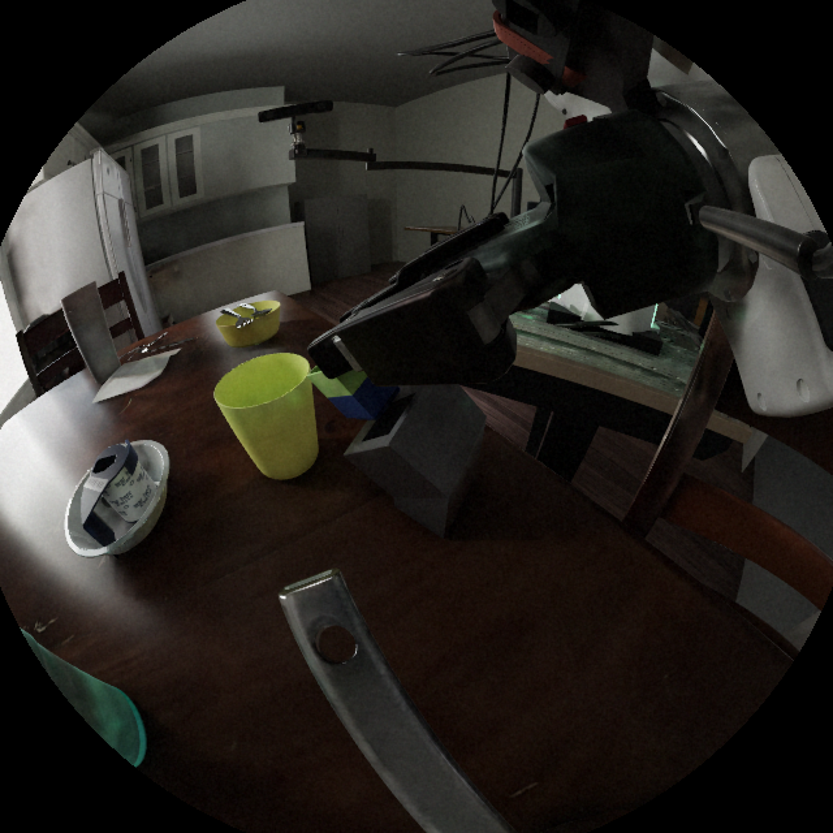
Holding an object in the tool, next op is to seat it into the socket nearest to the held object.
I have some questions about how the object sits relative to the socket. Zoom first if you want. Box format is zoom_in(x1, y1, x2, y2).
zoom_in(320, 330, 460, 470)
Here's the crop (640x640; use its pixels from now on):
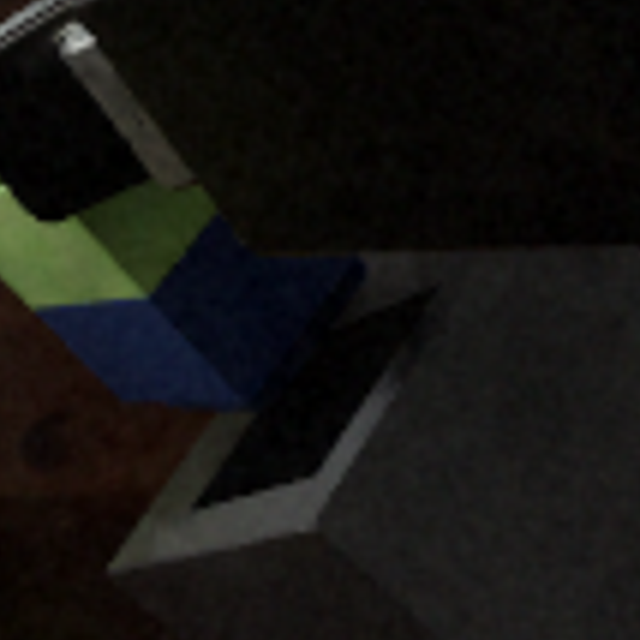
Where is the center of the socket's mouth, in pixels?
(311, 400)
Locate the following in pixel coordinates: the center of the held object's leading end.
(267, 338)
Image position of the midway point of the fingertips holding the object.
(66, 70)
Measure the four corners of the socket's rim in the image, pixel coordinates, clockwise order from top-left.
(308, 340), (443, 282), (315, 476), (187, 513)
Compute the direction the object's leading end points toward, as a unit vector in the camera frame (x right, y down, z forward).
[0.55, 0.66, 0.51]
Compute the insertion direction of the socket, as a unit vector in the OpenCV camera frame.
[0.67, 0.66, 0.34]
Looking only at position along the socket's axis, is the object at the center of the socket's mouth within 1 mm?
no
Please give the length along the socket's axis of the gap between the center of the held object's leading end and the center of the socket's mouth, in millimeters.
7
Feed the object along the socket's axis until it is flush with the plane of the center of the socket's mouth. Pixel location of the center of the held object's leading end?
(303, 373)
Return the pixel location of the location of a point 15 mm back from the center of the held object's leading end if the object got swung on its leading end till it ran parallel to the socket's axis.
(189, 264)
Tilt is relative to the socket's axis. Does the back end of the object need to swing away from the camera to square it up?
Yes
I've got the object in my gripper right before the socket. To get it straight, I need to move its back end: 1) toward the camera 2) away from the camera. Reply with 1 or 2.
2
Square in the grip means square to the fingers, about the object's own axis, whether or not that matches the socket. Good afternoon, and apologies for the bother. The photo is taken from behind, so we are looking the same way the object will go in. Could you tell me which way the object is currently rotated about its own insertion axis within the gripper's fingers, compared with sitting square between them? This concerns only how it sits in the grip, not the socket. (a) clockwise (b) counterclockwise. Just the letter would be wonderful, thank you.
a
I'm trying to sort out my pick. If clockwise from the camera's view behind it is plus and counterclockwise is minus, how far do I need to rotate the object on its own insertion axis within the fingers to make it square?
-19°
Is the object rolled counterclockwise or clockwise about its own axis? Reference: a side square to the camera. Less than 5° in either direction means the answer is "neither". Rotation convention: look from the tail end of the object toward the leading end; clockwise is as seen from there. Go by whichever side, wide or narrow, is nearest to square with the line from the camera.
counterclockwise
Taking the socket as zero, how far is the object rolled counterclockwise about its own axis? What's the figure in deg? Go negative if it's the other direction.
-5
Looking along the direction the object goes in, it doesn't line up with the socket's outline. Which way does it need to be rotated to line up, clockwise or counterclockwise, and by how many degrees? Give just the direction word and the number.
counterclockwise 5
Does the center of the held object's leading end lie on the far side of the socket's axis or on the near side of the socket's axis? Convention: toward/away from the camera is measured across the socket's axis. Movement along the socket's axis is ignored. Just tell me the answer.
far side
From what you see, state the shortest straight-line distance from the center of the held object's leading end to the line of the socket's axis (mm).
12
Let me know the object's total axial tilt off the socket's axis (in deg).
12
